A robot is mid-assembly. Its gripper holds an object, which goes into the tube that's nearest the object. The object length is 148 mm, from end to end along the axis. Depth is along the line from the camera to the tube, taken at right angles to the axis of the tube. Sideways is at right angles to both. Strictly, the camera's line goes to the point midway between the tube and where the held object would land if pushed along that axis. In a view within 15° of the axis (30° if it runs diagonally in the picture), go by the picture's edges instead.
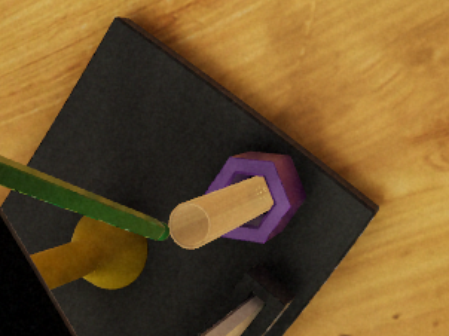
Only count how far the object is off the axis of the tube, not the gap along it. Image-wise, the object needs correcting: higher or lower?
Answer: Lower
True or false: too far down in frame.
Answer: False
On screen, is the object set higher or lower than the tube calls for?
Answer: higher
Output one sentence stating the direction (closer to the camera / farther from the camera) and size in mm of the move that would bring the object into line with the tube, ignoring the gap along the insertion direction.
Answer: Move it 1.4 mm closer to the camera.
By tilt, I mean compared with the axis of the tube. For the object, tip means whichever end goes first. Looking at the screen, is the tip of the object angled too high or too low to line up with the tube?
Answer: Too low
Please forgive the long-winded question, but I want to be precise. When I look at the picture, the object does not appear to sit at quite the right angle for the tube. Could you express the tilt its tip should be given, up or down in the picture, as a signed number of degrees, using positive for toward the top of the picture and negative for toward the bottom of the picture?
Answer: +15°
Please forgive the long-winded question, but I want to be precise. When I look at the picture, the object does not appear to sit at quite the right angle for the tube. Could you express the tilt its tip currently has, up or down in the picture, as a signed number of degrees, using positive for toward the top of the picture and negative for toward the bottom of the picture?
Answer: -15°
